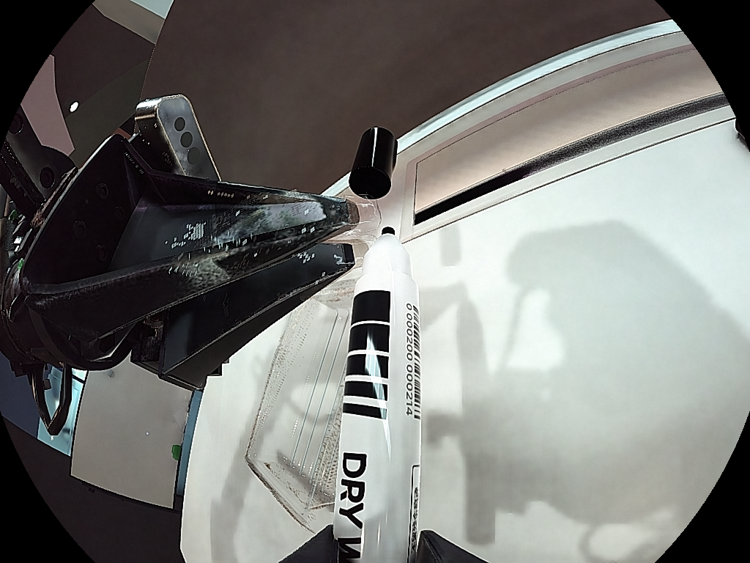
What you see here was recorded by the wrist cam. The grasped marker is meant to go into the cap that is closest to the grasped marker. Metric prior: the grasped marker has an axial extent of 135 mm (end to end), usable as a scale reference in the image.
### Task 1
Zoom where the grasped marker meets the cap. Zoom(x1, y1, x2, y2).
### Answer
zoom(290, 150, 520, 380)
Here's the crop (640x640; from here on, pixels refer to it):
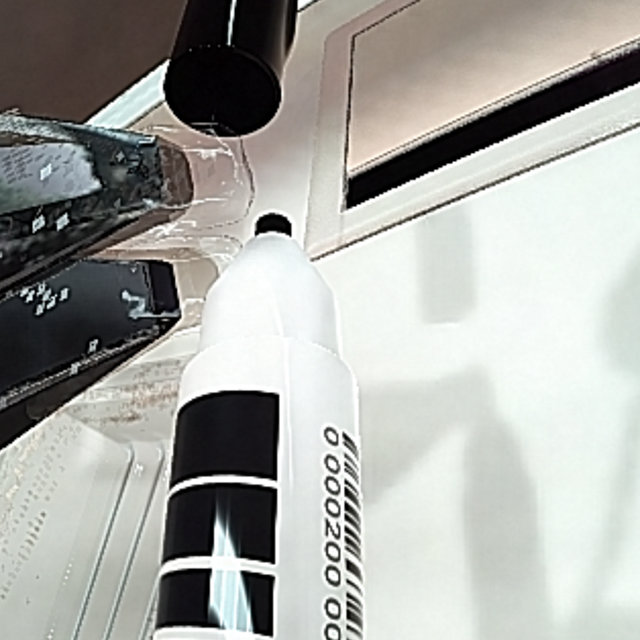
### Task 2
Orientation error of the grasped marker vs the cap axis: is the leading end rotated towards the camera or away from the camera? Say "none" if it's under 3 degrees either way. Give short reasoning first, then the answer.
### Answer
If it were straight, the grasped marker would be seen about 47° from end-on
It's seen about 42° from end-on
Its back end leans 47 - 42 = 5° towards the camera, so its leading end points away from the camera
So: Away
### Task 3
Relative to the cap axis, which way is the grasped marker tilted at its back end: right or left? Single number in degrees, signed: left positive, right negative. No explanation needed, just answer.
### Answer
-3
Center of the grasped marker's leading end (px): x=273, y=214
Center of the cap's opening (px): x=221, y=93
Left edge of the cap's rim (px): x=168, y=87
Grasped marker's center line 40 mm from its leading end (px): x=261, y=569
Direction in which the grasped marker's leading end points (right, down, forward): [0.05, -0.80, 0.60]
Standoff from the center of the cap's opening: 20.0 mm
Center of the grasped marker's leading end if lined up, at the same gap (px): x=199, y=207
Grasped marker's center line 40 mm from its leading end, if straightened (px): x=234, y=581
